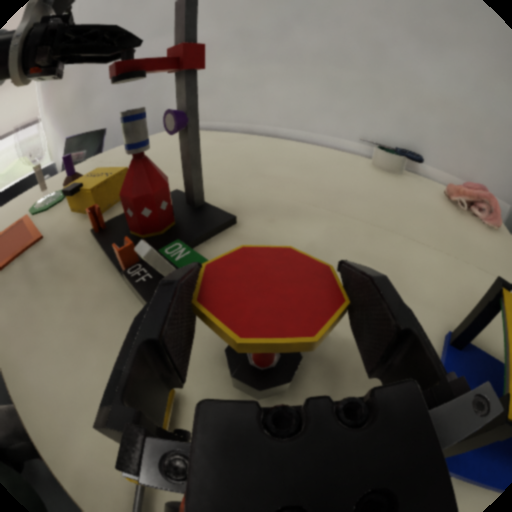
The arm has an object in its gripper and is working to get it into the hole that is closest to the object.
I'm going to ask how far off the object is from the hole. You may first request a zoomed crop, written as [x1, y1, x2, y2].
[220, 300, 320, 400]
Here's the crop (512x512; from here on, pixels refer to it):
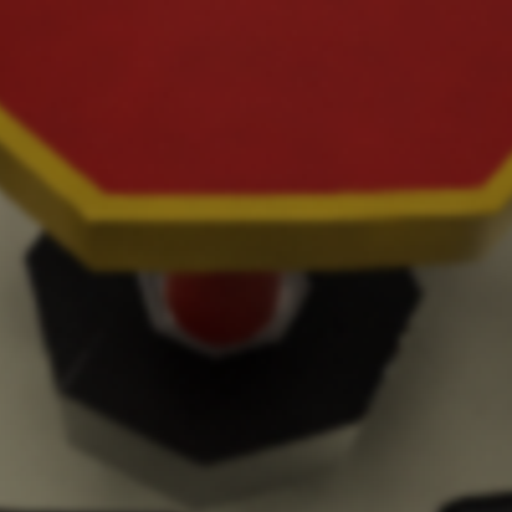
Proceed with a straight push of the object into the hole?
Not yet. Tilt the object's top 7.8° to the near side, pivoting on its lower end. Move the object 5 mm to the far side. Then push it straight in.
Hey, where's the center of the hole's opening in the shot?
(223, 278)
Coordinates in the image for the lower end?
(220, 307)
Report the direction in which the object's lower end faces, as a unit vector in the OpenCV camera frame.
[-0.04, 0.85, 0.53]
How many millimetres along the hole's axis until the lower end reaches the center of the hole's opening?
2 mm
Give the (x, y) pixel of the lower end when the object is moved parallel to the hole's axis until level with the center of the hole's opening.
(219, 313)
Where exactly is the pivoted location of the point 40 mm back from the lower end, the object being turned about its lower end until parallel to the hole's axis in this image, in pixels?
(243, 118)
